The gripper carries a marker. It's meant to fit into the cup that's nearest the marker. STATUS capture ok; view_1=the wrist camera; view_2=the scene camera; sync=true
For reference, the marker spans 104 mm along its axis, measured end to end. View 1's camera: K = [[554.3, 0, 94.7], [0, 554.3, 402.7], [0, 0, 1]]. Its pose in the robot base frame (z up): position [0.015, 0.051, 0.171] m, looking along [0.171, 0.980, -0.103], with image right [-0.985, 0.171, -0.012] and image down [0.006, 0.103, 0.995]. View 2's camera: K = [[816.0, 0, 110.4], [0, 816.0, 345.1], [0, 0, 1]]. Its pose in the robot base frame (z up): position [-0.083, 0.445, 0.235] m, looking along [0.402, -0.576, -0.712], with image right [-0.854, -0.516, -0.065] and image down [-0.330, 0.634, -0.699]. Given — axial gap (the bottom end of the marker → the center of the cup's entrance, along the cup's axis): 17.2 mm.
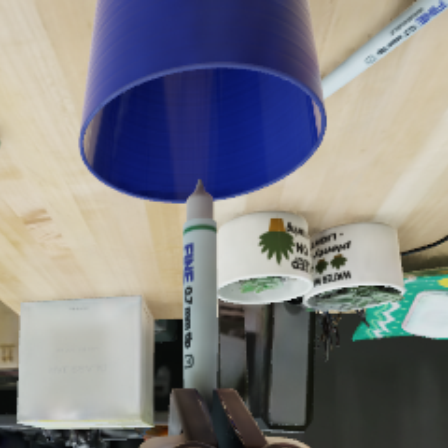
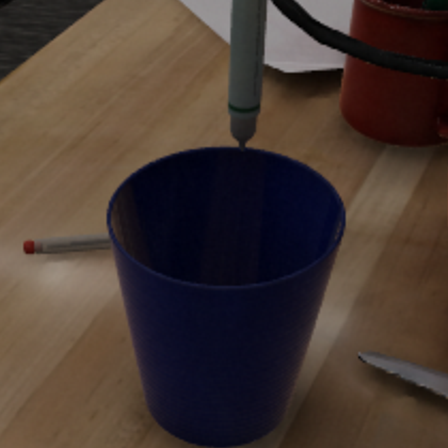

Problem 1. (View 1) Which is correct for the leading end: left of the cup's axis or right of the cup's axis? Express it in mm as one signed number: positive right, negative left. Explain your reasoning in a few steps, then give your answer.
Leading end at x=199, y=179, cup at x=197, y=148
Gap along the axis ≈ 17.2 mm
Pushed straight in, it lands at x=199, y=128
Its miss has a component of 1.9 px right
Scale that way ≈ 3.08 px/mm
Offset = 1.9 / 3.08 = 0.6 mm
Answer: 0.6
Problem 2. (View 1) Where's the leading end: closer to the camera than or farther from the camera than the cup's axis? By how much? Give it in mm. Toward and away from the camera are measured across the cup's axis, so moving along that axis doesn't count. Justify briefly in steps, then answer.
View 1: leading end at x=199, y=179, cup at x=197, y=148
View 2: leading end at x=242, y=150, cup at x=224, y=210
Let g be the gap along the axis, d the offset away from view 1's camera, and s the offset to the right in view 1
s ≈ 0.6 mm
In view 1 it looks 9.0 mm out along the axis: 0.86 g + 0.5 d = 9.0
In view 2 it looks 20.0 mm out along the axis: 0.81 g - 0.54 d - 0.23 s = 20.0
Solving: g = 17.2 mm, d = -11.5 mm
Answer: closer, 11.5 mm
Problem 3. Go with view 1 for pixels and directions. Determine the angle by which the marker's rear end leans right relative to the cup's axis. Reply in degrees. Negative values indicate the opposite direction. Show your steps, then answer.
Leading end at x=199, y=179
50 mm back along its center line: x=200, y=334
If it were straight, that would be at x=201, y=334
The difference has a component of 0.6 px left
At about 3.3 px/mm, that's 0.6 / 3.3 = 0.2 mm
Its rear end leans asin(0.2 / 50) = 0° that way
Answer: 0
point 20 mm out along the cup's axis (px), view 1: x=198, y=204
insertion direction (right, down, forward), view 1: [0.01, -0.99, 0.10]
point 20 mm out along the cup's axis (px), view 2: x=226, y=160
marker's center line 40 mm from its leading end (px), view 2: x=248, y=35
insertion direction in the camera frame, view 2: [0.07, 0.70, 0.71]
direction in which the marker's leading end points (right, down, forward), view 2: [0.07, 0.70, 0.71]
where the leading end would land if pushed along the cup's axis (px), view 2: x=239, y=192
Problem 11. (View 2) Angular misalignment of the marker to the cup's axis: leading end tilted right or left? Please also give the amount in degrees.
0 deg
